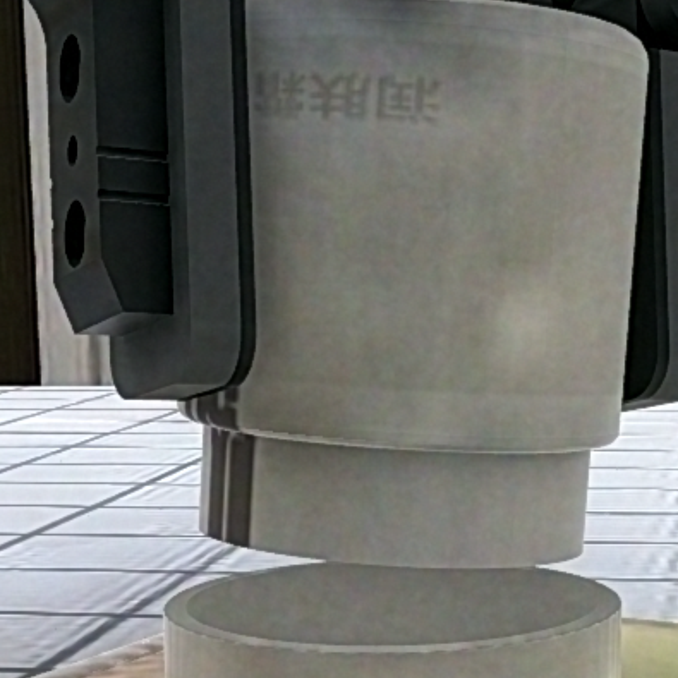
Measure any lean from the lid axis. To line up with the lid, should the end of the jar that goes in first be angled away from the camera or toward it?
away
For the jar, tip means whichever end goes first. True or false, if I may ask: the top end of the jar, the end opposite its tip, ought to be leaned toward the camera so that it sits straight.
True
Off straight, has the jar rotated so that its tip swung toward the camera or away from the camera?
Toward the camera
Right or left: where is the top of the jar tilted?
right
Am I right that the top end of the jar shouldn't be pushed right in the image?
Yes
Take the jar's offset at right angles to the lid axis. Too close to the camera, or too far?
Too far.
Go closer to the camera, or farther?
Closer.
